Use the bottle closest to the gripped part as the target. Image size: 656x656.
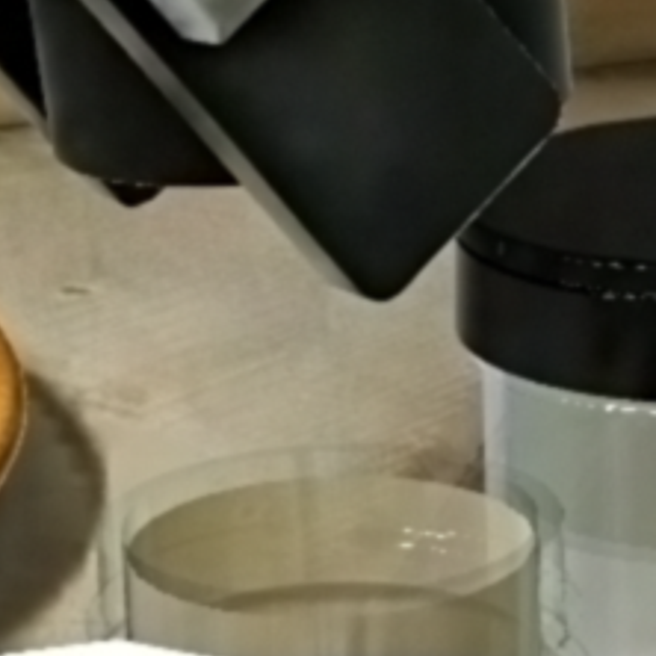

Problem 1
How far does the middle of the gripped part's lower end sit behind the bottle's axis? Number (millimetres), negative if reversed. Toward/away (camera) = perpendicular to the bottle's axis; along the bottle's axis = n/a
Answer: -0.1
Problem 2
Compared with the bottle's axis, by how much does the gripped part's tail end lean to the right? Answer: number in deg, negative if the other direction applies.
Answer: -5
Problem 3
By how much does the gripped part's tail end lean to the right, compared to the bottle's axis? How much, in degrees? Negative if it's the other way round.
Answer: -5
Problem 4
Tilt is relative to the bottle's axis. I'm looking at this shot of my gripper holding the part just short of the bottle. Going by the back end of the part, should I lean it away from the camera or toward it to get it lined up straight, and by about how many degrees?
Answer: Toward the camera, 3°
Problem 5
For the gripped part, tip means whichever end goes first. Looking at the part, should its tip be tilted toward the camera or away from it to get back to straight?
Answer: away
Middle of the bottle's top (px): (330,520)
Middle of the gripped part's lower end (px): (312,120)
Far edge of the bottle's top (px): (326,442)
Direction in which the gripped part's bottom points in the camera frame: [0.12, 0.97, 0.23]
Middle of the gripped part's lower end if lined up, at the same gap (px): (314,120)
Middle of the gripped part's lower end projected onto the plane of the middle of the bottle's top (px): (328,520)
